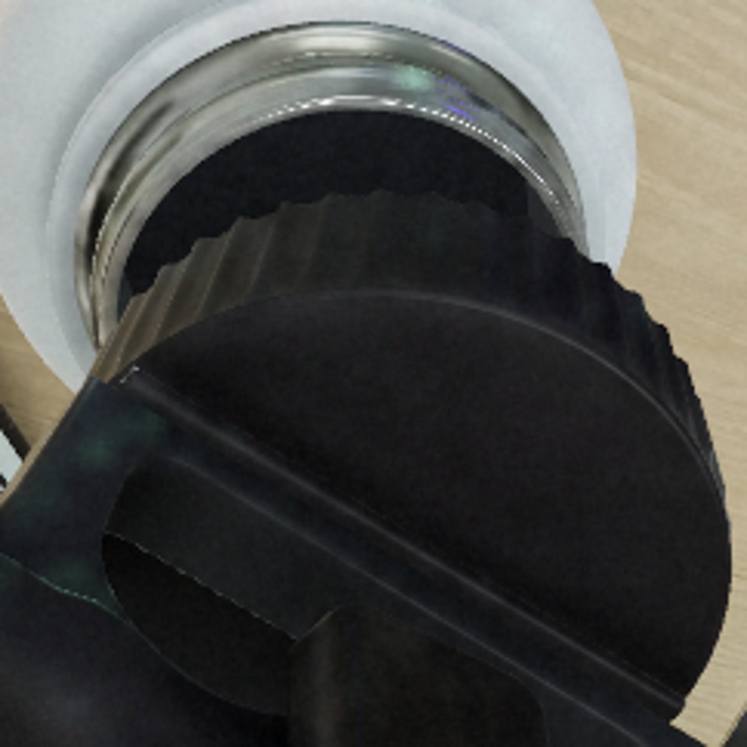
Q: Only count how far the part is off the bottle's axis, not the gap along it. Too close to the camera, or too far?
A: Too far.
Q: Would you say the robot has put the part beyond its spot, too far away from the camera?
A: Yes
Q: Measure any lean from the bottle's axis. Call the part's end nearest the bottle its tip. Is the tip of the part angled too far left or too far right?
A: Too far right
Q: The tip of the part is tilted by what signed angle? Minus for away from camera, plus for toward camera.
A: -2.4°
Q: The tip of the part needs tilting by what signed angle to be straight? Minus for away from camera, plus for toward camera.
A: +2.4°
